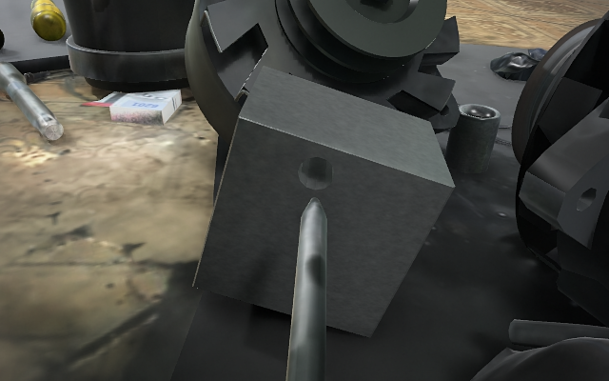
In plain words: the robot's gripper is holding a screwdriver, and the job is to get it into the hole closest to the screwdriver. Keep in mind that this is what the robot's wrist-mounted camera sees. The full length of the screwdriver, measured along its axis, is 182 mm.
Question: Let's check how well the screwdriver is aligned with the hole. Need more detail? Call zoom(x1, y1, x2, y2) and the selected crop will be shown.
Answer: zoom(230, 80, 450, 300)
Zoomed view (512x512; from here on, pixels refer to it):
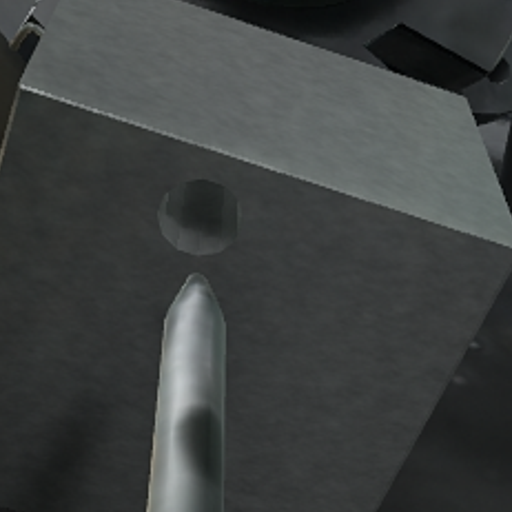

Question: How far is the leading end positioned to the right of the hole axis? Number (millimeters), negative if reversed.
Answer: 0

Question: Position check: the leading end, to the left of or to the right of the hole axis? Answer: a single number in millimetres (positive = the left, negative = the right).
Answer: 0

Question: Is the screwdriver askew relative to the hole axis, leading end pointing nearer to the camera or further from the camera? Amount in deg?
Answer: 1° further

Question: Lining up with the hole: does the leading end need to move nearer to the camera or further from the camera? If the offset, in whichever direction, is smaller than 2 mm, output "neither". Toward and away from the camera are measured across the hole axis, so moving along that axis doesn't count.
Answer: Further

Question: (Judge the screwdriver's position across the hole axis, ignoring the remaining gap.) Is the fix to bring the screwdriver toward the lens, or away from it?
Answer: Away from the lens, 5 mm.

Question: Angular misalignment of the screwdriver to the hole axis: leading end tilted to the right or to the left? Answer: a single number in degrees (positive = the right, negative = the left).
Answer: -1
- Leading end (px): [196, 280]
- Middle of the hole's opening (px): [200, 218]
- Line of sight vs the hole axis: 28°
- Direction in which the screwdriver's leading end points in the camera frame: [0.04, -0.49, 0.87]
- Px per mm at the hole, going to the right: 7.6
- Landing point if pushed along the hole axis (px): [206, 185]
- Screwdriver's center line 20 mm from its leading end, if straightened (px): [186, 388]
